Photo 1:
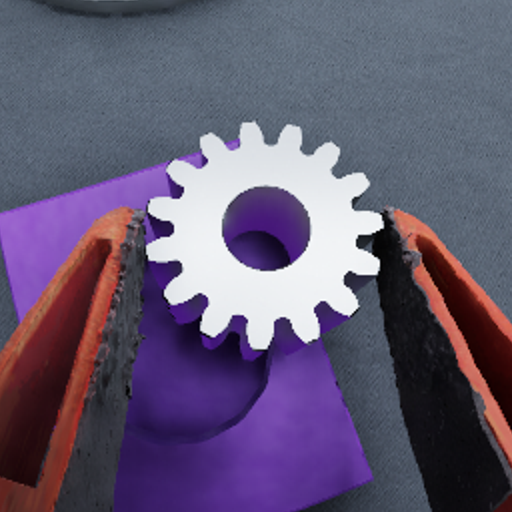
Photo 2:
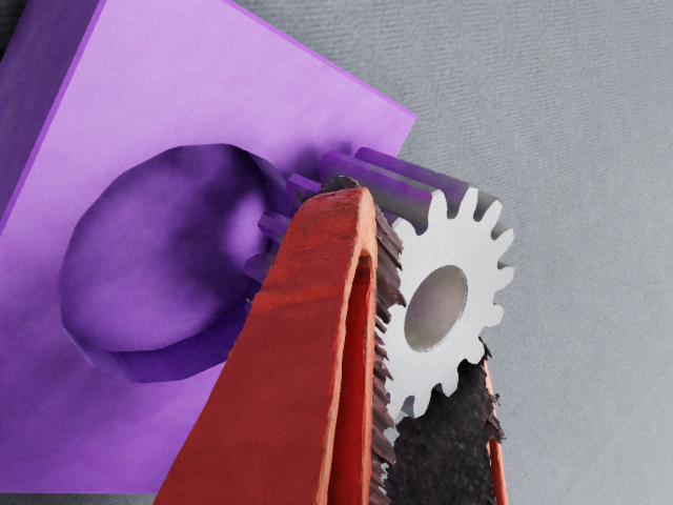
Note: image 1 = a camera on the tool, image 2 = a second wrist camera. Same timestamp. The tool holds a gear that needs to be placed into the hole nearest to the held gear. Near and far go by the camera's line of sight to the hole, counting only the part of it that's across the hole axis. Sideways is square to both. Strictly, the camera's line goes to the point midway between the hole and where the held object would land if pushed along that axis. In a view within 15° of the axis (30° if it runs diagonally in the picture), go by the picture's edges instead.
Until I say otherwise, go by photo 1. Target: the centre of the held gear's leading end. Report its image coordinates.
[255, 263]

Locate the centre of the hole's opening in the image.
[170, 347]

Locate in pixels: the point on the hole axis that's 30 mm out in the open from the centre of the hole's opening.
[154, 354]

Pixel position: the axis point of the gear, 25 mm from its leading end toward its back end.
[266, 228]

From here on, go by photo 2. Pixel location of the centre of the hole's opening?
[191, 269]

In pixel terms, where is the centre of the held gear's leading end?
[334, 256]

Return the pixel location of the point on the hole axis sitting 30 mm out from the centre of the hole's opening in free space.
[285, 360]

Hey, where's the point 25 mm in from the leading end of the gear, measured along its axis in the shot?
[434, 307]

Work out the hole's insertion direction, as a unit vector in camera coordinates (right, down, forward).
[-0.58, -0.42, 0.69]

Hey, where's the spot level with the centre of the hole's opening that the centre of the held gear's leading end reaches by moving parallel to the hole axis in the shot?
[316, 243]

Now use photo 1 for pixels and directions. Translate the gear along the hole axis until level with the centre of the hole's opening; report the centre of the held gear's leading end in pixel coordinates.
[253, 266]

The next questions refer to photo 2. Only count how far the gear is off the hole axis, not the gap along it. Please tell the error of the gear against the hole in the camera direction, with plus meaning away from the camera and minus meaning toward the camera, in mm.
+19.2 mm

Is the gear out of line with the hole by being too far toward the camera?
No

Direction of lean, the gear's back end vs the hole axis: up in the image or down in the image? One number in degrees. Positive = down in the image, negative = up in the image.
-7

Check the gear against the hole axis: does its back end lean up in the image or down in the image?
up

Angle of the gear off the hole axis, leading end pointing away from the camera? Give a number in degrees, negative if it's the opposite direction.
0

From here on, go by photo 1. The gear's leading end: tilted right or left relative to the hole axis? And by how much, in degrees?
0 degrees
